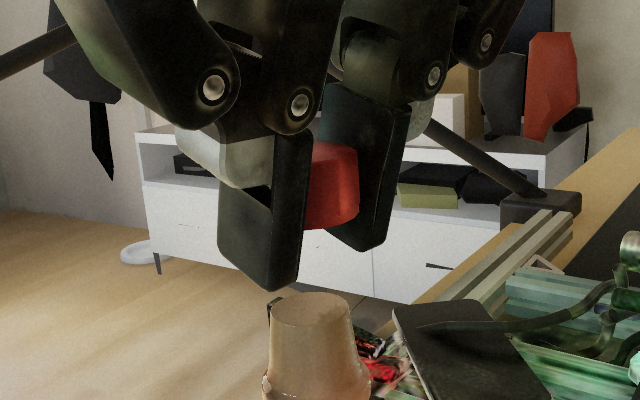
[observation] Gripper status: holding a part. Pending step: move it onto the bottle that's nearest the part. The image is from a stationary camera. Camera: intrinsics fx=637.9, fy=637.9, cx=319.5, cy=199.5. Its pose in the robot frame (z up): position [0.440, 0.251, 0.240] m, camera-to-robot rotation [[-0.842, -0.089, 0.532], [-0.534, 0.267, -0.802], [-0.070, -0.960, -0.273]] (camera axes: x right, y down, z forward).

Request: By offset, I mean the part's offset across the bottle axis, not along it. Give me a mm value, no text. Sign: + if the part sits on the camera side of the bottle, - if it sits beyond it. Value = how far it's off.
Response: -7

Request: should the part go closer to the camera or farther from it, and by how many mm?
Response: closer to the camera, 7 mm

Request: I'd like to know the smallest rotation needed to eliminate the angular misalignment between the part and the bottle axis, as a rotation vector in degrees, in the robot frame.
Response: [0, 0, 0]

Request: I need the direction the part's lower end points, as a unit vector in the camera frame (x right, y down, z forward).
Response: [0.07, 0.96, 0.28]

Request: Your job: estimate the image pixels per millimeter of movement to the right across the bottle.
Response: 4.3

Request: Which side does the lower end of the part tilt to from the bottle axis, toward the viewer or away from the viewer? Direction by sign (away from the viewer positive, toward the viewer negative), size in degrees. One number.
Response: 0

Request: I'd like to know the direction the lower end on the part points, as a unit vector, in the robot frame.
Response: [0.00, -0.01, -1.00]

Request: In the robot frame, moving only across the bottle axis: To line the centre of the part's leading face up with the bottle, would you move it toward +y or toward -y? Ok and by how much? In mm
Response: +y, 7 mm

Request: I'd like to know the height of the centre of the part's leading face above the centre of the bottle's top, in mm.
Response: 20 mm

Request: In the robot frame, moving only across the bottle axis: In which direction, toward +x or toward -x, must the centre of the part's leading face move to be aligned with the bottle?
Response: -x

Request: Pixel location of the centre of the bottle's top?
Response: (309, 307)

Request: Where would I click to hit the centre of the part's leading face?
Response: (306, 213)

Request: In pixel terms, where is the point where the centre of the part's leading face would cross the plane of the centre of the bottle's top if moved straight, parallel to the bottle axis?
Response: (313, 294)

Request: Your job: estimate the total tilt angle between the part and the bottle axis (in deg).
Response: 1 deg
